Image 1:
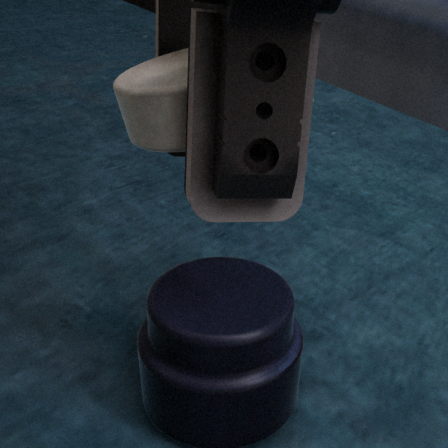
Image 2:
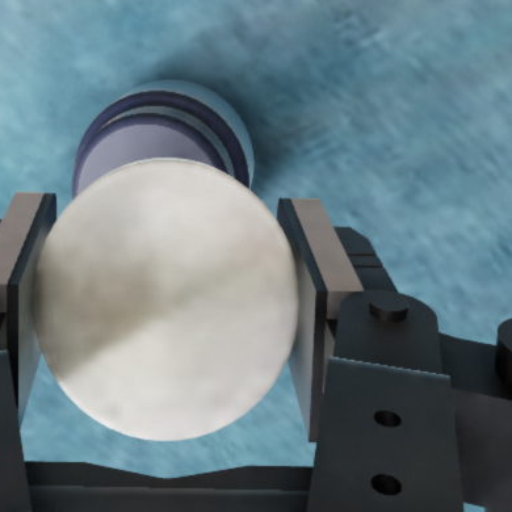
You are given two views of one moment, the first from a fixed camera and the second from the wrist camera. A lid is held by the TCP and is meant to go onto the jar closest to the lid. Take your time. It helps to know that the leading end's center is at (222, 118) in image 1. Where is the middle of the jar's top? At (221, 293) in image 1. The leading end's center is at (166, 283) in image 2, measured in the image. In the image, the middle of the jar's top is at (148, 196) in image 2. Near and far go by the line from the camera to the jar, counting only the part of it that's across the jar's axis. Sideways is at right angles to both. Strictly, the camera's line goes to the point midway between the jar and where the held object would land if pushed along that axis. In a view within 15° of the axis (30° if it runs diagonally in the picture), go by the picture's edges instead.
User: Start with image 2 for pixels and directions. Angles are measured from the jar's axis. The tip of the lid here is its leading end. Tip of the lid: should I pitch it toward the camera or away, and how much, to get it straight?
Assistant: Toward, 15°
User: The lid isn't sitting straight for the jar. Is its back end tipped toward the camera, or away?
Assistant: Toward
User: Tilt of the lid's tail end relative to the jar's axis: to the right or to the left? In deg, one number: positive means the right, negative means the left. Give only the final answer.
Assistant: 3
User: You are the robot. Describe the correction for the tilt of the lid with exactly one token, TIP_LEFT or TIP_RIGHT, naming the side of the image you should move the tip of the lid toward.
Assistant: TIP_RIGHT
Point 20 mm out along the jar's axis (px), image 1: (221, 219)
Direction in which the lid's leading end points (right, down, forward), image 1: [0.17, 0.85, 0.50]
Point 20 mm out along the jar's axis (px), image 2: (128, 227)
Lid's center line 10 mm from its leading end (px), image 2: (166, 294)
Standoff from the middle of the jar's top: 38.8 mm
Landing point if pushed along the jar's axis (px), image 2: (197, 211)
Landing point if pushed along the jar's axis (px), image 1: (222, 267)
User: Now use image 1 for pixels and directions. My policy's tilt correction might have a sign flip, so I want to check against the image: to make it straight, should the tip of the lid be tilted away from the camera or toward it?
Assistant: The tip should be tilted away from the camera.
